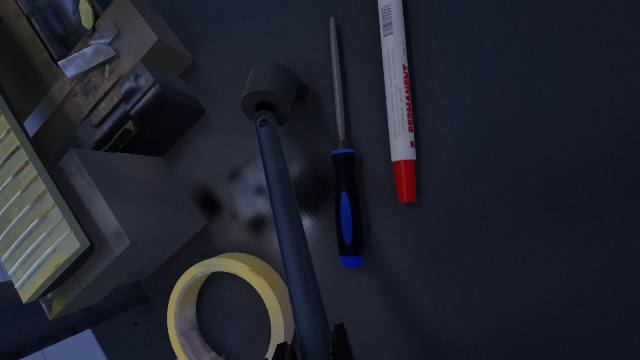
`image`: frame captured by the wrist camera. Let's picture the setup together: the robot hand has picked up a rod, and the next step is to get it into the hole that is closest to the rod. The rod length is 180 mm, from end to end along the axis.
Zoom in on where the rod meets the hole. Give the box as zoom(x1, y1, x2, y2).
zoom(200, 80, 310, 190)
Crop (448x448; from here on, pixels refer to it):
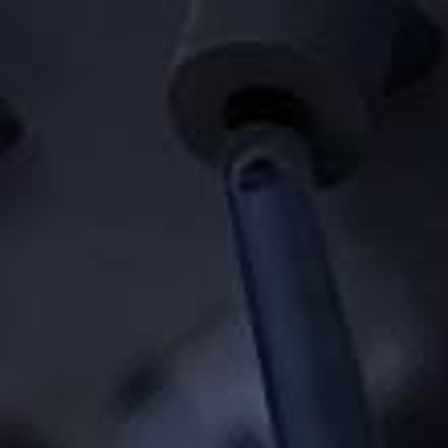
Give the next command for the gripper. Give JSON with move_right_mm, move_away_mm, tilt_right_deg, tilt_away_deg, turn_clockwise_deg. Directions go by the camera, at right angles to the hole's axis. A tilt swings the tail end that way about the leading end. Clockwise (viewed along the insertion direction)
{"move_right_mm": 0.2, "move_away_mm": -1.0, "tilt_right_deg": -18, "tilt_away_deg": 9, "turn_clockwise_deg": 0}
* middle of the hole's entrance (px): (270, 122)
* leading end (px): (260, 156)
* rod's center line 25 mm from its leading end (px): (286, 265)
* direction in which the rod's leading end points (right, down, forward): [-0.25, -0.77, 0.59]
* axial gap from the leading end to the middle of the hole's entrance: 0.007 m
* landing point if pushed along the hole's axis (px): (268, 126)
